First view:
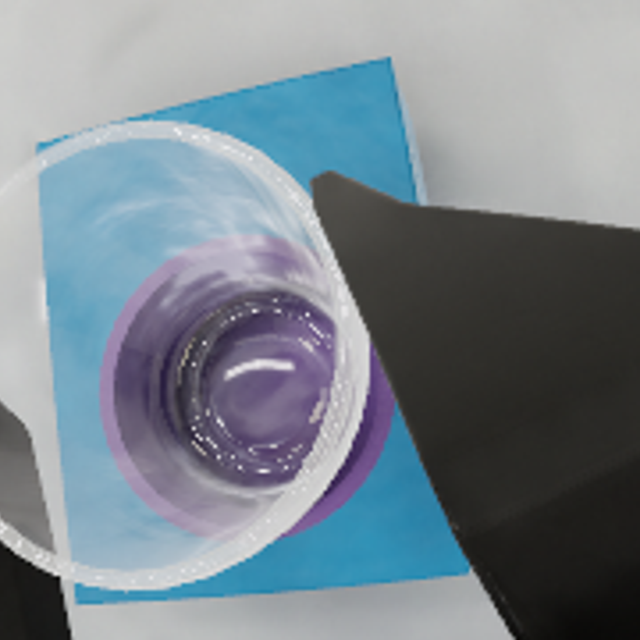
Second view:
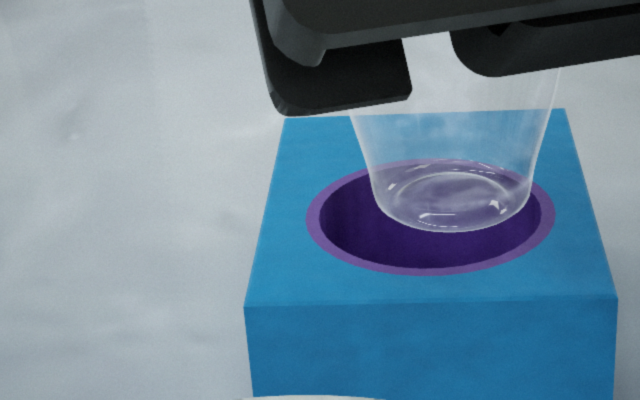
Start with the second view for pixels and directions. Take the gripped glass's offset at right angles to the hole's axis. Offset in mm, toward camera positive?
1.3 mm
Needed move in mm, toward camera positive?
-1.3 mm
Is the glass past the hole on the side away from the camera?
No
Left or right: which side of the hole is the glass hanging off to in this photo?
right
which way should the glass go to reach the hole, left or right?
left
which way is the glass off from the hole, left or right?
right
